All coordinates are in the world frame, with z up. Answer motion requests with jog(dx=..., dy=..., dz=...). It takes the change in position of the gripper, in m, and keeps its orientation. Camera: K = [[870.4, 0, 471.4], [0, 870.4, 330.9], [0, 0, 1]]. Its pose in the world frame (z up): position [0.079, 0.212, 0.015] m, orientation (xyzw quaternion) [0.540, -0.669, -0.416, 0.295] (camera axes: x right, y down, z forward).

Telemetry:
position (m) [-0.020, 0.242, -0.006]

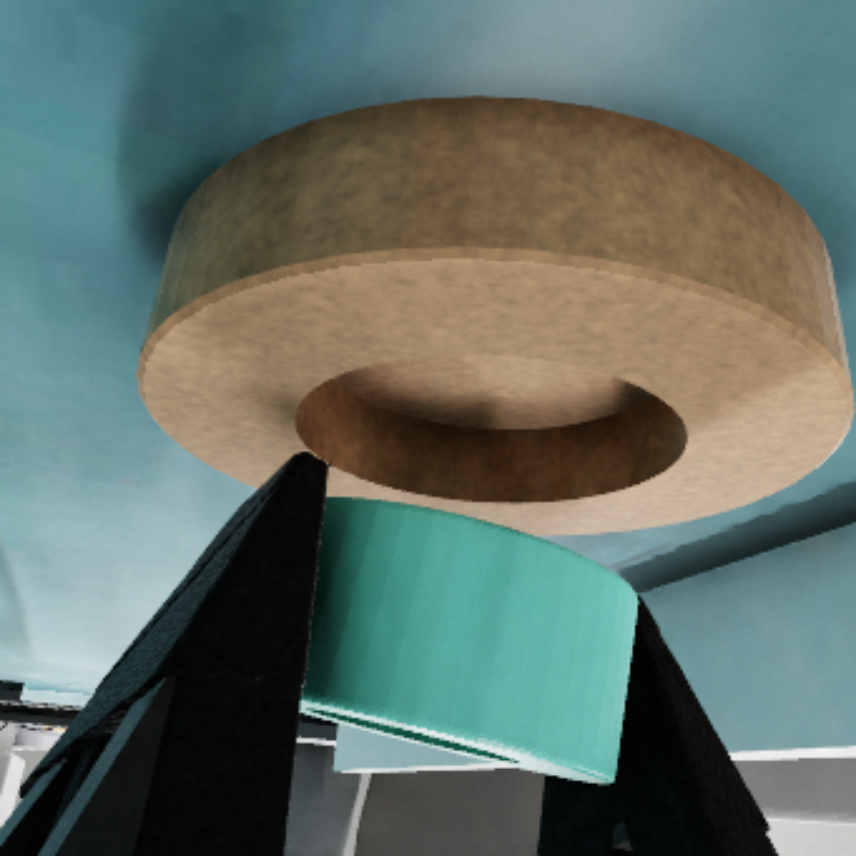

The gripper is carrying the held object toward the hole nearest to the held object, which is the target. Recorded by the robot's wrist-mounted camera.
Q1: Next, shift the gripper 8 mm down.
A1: jog(dx=0.000, dy=0.000, dz=-0.008)
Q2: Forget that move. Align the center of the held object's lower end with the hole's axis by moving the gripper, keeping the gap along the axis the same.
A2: jog(dx=0.003, dy=-0.004, dz=0.000)
